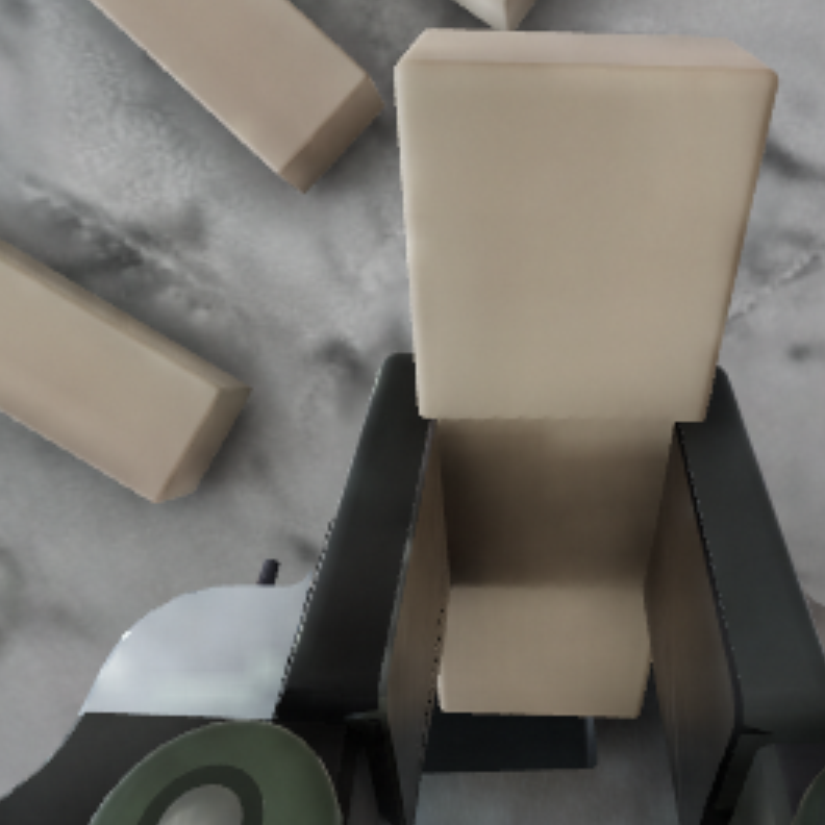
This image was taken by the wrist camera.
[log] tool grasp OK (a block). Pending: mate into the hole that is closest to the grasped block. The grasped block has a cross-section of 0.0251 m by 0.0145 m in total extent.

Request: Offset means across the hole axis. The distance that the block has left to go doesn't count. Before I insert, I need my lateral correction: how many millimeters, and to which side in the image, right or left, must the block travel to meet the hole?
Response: 7 mm, left

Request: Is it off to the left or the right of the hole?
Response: right

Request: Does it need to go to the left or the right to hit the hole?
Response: left

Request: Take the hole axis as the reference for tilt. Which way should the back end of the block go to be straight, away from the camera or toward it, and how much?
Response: Away from the camera, 4.0 degrees.

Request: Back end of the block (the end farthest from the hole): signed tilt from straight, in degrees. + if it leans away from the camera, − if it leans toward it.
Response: -4.0°

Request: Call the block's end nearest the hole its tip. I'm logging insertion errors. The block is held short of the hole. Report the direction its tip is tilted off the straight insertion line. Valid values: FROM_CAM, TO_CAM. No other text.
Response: FROM_CAM

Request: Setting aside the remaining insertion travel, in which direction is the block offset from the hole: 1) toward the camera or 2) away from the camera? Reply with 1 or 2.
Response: 2

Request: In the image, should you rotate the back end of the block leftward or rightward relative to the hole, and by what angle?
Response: Leftward, 3.6°

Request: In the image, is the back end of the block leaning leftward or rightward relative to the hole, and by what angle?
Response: Rightward, 3.6°

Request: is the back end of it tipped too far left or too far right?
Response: right
